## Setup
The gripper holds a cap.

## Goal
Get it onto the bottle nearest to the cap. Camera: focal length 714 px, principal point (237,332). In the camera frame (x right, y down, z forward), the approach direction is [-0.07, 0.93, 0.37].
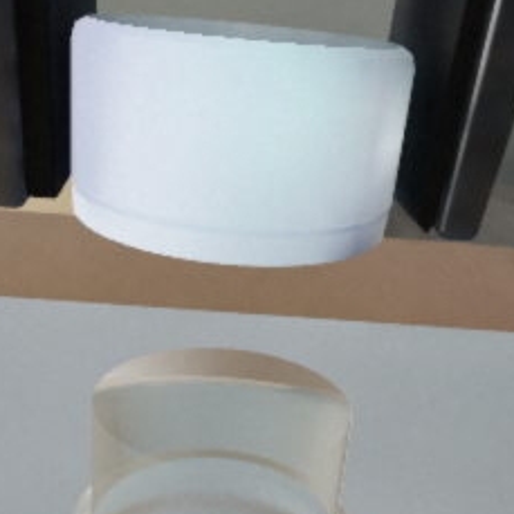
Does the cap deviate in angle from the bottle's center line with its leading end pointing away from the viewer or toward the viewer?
away

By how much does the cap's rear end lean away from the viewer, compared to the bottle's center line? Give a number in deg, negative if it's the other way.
-4

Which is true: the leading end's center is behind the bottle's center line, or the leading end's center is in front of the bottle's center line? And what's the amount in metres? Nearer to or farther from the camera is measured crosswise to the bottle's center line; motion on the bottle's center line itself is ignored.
behind, 0.0047 m

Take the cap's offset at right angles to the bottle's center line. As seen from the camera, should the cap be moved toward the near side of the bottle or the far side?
near
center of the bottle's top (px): (222,398)
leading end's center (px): (230,211)
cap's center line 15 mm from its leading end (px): (241,82)
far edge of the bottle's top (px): (225,348)
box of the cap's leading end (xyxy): [73, 173, 384, 266]
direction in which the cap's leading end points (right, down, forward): [-0.09, 0.90, 0.43]
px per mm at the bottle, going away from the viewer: 3.6
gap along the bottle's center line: 0.0231 m
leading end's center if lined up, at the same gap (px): (235,220)
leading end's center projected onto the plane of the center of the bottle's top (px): (218,382)
